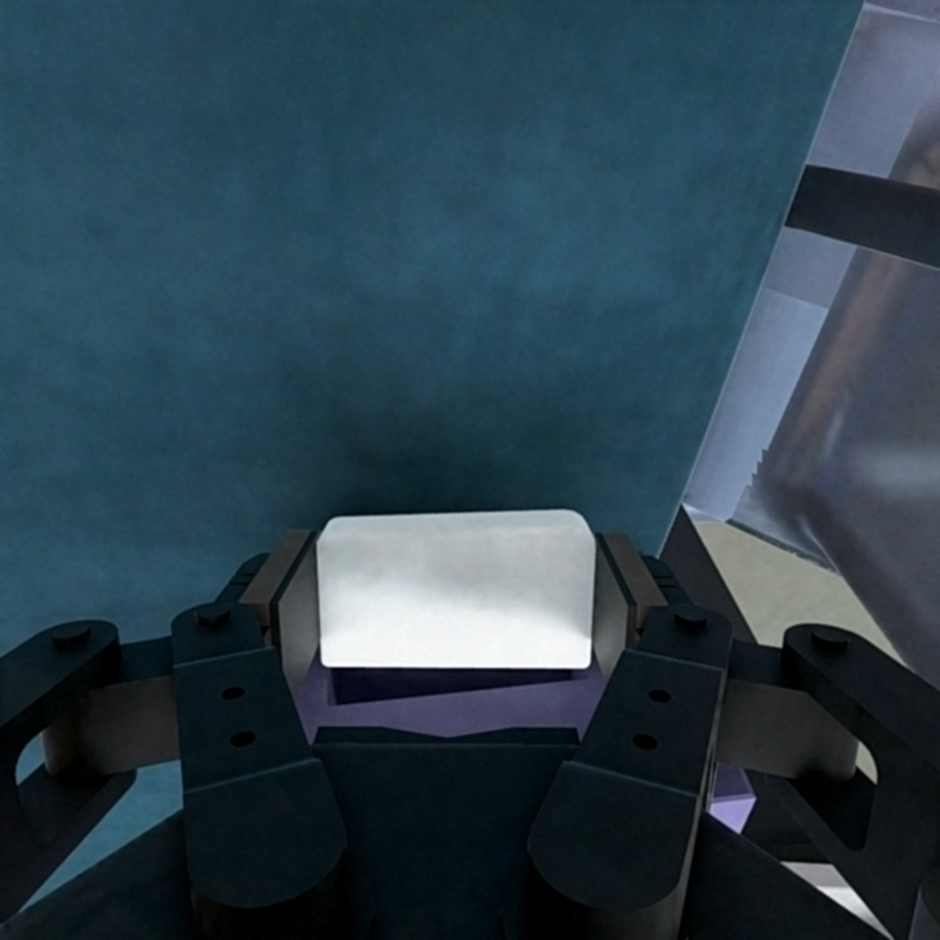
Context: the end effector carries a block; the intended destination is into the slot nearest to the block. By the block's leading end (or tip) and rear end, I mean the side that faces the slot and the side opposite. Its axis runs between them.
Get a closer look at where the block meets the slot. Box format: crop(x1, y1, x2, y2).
crop(300, 350, 760, 810)
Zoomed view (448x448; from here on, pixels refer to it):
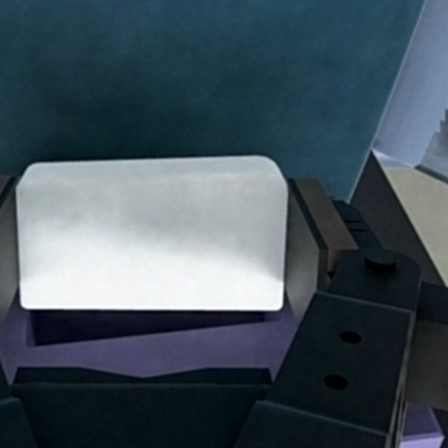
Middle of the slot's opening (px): (153,310)
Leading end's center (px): (152,297)
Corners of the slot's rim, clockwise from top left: (27,300), (269,275), (283,320), (25,348)
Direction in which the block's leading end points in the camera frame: [-0.01, 0.97, 0.25]
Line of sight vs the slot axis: 37°
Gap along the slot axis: 5.3 mm
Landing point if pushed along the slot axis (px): (152,312)
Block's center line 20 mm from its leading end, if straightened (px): (151,234)
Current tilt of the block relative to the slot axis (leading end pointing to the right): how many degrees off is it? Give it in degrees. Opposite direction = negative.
-1
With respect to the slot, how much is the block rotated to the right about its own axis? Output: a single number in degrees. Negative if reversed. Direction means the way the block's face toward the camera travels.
-7
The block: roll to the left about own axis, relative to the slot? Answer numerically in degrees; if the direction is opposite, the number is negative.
7
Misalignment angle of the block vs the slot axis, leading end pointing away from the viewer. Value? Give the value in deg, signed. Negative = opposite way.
-24
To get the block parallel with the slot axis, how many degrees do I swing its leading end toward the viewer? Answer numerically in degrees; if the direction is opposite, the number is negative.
-24
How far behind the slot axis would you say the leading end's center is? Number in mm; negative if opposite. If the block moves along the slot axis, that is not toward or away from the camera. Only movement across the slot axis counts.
-0.6
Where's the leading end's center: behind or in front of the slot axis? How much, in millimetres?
0.6 mm in front
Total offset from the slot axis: 0.6 mm
